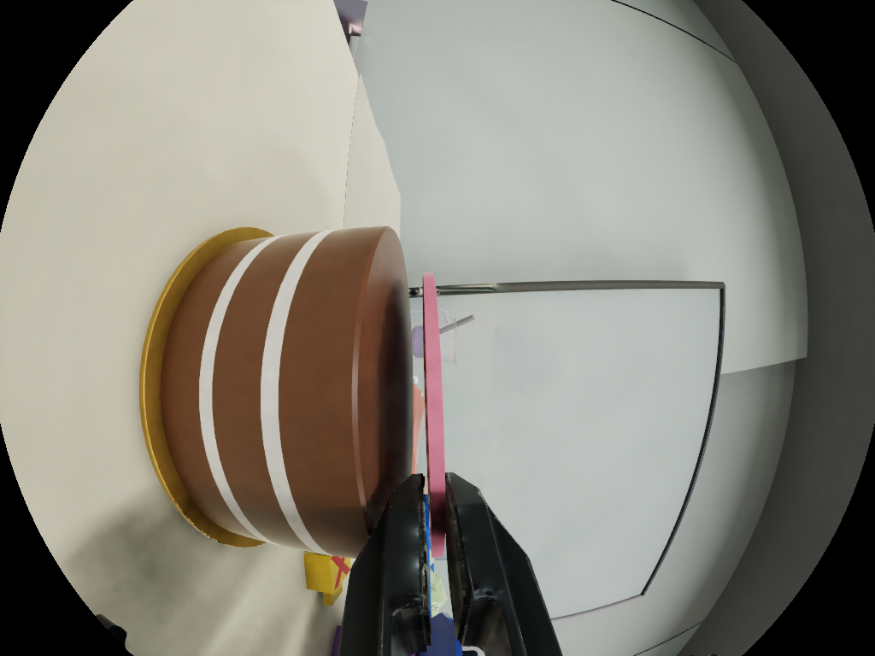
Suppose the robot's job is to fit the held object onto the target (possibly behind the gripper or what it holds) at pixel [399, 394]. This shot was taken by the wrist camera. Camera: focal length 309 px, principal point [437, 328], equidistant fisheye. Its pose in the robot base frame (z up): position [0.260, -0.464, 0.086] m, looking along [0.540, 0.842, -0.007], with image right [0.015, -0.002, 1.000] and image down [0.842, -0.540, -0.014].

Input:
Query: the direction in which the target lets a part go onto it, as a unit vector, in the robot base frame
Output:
[0.00, 0.00, -1.00]

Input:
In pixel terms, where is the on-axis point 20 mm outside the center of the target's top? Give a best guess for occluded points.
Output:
[445, 393]

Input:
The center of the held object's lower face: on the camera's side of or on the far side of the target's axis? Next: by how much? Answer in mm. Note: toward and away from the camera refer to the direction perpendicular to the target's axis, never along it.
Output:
Hard to tell from this view: somewhere between 3.0 mm to the camera's side and 11.0 mm to the far side. A closer look or another angle would help.

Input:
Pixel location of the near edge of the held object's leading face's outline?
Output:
[427, 423]

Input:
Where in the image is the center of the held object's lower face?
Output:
[425, 415]

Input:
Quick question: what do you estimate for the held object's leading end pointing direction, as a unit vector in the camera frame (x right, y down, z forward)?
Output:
[-1.00, 0.02, -0.05]

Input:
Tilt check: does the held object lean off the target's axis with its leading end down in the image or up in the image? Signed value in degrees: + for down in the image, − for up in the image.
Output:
1

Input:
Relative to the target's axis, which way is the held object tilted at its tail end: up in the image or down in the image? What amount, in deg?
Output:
Up, 1°

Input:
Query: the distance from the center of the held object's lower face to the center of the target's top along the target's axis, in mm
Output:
11.1 mm

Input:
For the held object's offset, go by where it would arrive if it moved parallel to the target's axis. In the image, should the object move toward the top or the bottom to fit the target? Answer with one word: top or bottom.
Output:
top

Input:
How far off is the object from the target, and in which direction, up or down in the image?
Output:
9.4 mm down

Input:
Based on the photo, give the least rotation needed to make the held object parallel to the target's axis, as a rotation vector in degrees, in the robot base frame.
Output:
[3, -1, 0]

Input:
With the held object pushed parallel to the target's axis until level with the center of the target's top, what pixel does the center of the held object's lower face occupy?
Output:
[400, 415]

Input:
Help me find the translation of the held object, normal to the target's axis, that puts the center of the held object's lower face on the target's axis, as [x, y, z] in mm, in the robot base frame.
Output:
[-9.9, 3.6, 0.0]

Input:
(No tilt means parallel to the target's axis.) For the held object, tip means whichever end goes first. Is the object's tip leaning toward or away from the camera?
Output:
It's leaning toward the camera.

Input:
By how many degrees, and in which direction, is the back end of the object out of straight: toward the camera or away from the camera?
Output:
3°, away from the camera

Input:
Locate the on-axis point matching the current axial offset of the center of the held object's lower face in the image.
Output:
[425, 394]

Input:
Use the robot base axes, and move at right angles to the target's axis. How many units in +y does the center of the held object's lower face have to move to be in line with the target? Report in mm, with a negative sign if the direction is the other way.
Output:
3.6
